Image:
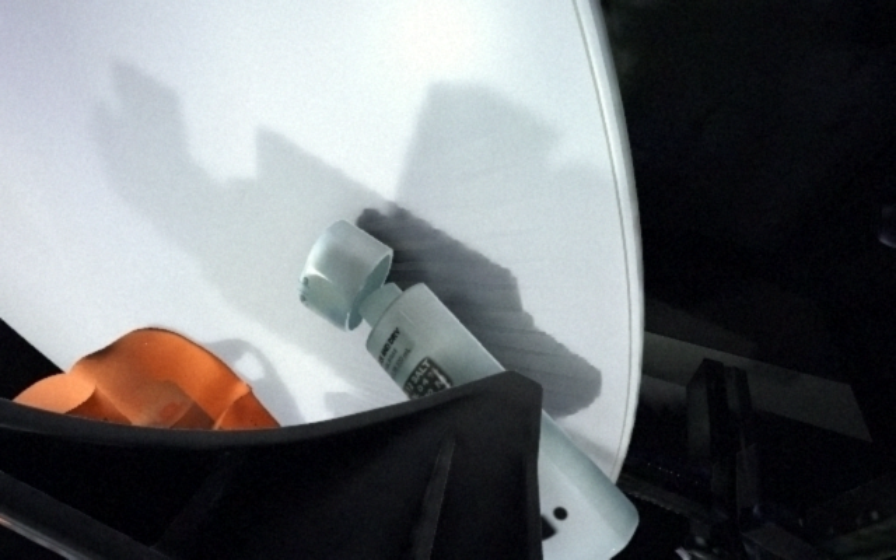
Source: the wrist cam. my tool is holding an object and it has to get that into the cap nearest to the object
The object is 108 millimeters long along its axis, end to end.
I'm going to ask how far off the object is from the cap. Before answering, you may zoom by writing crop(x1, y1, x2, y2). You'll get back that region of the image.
crop(290, 240, 510, 460)
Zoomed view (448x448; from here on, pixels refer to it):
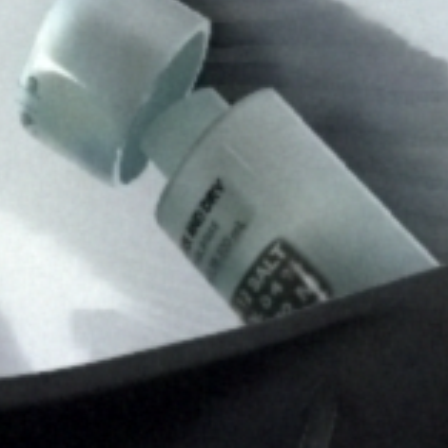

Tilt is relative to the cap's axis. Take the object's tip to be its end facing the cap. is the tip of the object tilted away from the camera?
yes

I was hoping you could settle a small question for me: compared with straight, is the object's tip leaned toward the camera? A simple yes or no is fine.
No

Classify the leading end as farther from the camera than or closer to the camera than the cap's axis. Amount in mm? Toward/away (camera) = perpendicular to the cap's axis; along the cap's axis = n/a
Hard to tell from this view: somewhere between 7.0 mm closer and 4.0 mm farther. A closer look or another angle would help.

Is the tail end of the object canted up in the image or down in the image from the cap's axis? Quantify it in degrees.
14° down

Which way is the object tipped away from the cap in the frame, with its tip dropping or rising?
rising
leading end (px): (179, 120)
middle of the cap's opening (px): (160, 111)
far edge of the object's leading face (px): (192, 131)
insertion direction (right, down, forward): [-0.84, -0.53, 0.06]
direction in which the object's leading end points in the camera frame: [-0.67, -0.68, 0.30]
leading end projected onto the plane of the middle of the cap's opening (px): (161, 109)
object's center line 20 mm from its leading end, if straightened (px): (265, 175)
